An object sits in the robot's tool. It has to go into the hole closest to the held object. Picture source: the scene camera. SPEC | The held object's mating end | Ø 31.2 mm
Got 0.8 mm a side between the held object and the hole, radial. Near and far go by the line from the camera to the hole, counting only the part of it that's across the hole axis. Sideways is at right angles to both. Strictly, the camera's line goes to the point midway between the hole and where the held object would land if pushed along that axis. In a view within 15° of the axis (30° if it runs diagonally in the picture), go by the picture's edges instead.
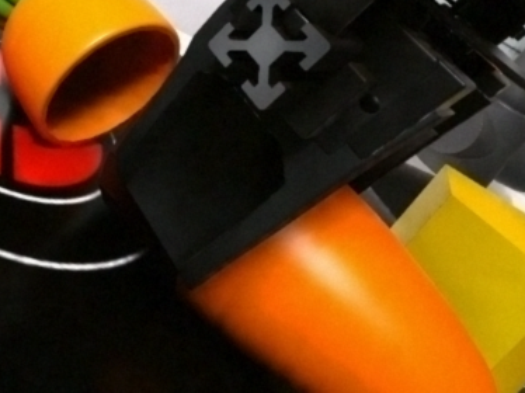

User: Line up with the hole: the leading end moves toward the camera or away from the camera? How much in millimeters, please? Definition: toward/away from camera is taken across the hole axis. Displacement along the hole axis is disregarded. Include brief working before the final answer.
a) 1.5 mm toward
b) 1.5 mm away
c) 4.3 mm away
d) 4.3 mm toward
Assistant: Leading end at (154, 141), hole at (113, 87)
Gap along the axis ≈ 13.9 mm
Pushed straight in, it lands at (119, 94)
Its miss has a component of 9.2 px away from the camera
Scale that way ≈ 2.12 px/mm
Offset = 9.2 / 2.12 = 4.3 mm
Final answer: d
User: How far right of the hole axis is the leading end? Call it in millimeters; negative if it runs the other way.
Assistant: 0.2
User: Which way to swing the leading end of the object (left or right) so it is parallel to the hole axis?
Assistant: Right
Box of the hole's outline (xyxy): [46, 30, 174, 140]
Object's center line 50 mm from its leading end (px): (372, 334)
